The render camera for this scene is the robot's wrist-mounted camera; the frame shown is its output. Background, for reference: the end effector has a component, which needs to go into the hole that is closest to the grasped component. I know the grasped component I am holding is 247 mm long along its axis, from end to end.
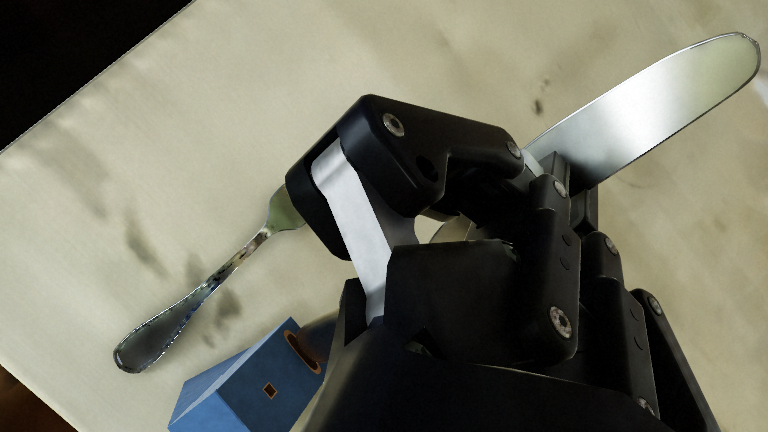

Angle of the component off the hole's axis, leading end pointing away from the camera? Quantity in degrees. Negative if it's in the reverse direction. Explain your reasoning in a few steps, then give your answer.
If it were straight, the component would be seen about 53° from end-on
It's seen about 31° from end-on
Its tail end leans 53 - 31 = 22° towards the camera, so its leading end points away from the camera
Answer: +22
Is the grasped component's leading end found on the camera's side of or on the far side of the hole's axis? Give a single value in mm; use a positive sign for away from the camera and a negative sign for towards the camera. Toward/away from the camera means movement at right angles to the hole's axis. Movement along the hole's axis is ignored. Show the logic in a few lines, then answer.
Leading end at [305, 350], hole at [302, 351]
Gap along the axis ≈ 2.3 mm
Pushed straight in, it lands at [302, 352]
Its miss has a component of 0.5 px towards the camera
Scale that way ≈ 1.11 px/mm
Offset = 0.5 / 1.11 = 0.5 mm
Answer: -0.5
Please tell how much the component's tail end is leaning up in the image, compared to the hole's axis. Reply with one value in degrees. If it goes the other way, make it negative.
-1
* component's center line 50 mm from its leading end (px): [349, 320]
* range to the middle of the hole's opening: 31.6 cm
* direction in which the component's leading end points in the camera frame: [-0.54, 0.48, 0.69]
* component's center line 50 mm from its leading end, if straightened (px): [368, 304]
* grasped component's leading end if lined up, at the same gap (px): [305, 349]
